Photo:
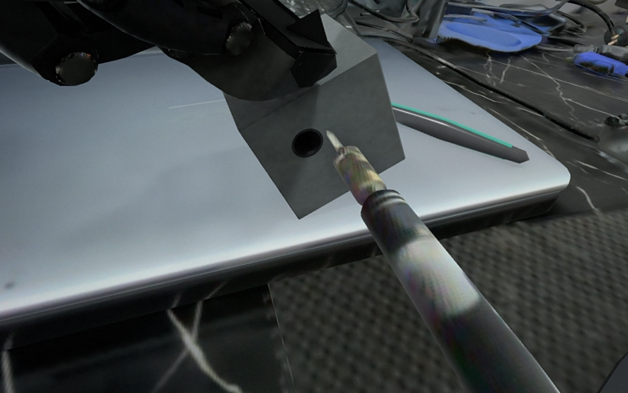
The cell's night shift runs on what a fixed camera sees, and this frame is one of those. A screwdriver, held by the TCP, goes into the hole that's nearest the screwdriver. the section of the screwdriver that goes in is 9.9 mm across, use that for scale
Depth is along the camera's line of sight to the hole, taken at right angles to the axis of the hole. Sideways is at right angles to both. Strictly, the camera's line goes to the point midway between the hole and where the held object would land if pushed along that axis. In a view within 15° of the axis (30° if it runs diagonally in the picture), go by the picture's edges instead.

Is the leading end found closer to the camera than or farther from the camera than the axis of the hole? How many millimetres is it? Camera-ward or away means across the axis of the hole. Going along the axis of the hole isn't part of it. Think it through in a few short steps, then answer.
Leading end at (326,130), hole at (307,143)
Gap along the axis ≈ 3.9 mm
Pushed straight in, it lands at (322,125)
Its miss has a component of 5.9 px closer to the camera
Scale that way ≈ 2.1 px/mm
Offset = 5.9 / 2.1 = 2.8 mm
Answer: Closer, 2.8 mm
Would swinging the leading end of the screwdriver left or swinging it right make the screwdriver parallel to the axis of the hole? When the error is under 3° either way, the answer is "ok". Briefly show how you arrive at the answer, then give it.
Leading end at (326,130)
50 mm back along its center line: (391,220)
If it were straight, that would be at (393,217)
The difference has a component of 4.0 px left
At about 3.64 px/mm, that's 4.0 / 3.64 = 1.1 mm
Its rear end leans asin(1.1 / 50) = 1° that way, so its leading end points right
Answer: ok
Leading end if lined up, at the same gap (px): (311,148)
